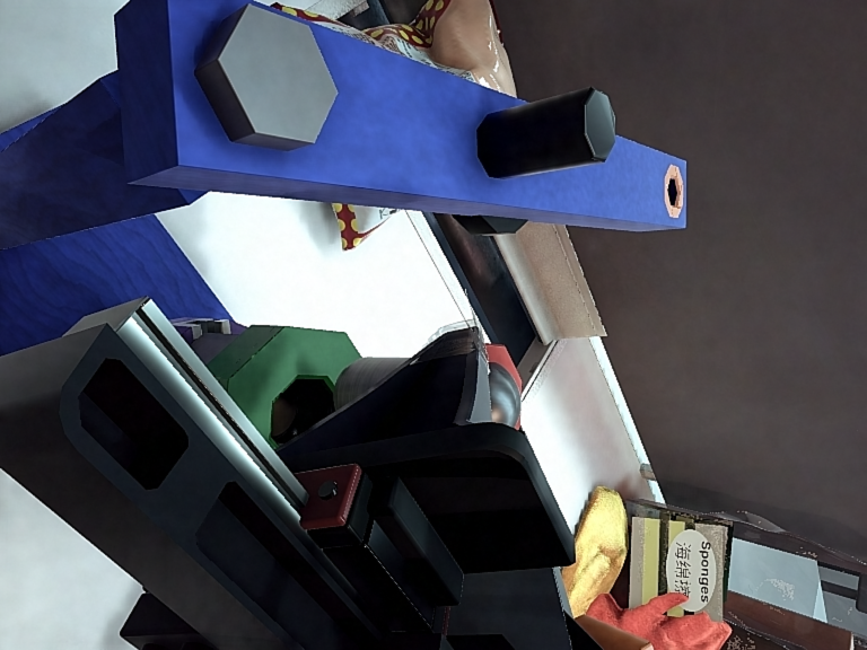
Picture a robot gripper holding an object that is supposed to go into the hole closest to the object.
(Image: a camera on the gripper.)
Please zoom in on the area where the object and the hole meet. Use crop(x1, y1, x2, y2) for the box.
crop(210, 260, 580, 630)
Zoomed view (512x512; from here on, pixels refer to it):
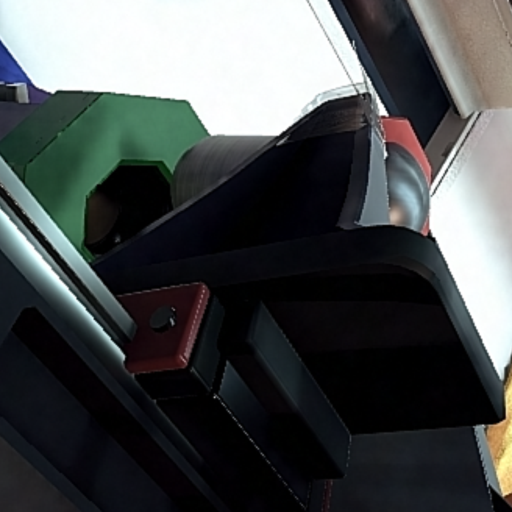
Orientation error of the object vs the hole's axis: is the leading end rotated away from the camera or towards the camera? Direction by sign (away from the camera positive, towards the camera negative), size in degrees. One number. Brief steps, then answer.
Leading end at x=203, y=186
50 mm back along its center line: x=377, y=199
If it were straight, that would be at x=368, y=216
The difference has a component of 6.4 px away from the camera
At about 3.07 px/mm, that's 6.4 / 3.07 = 2.1 mm
Its rear end leans asin(2.1 / 50) = 2° that way, so its leading end points towards the camera
Answer: -2
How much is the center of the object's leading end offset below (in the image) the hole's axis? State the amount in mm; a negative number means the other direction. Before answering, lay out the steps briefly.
Leading end at x=203, y=186, hole at x=136, y=219
Gap along the axis ≈ 18.3 mm
Pushed straight in, it lands at x=156, y=178
Its miss has a component of 44.2 px up in the image
Scale that way ≈ 4.04 px/mm
Offset = 44.2 / 4.04 = 10.9 mm
Answer: -10.9
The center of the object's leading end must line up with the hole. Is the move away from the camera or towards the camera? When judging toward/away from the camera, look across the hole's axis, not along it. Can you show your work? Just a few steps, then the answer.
Leading end at x=203, y=186, hole at x=136, y=219
Gap along the axis ≈ 18.3 mm
Pushed straight in, it lands at x=156, y=178
Its miss has a component of 10.1 px away from the camera
Scale that way ≈ 3.22 px/mm
Offset = 10.1 / 3.22 = 3.1 mm
Answer: Towards
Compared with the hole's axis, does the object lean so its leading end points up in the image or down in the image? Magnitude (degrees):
4° down
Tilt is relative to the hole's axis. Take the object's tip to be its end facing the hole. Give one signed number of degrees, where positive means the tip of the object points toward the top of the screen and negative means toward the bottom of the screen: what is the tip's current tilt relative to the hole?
-4
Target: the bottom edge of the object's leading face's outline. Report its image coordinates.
x=194, y=232
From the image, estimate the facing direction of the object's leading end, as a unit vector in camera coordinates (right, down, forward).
[-0.78, 0.03, 0.63]
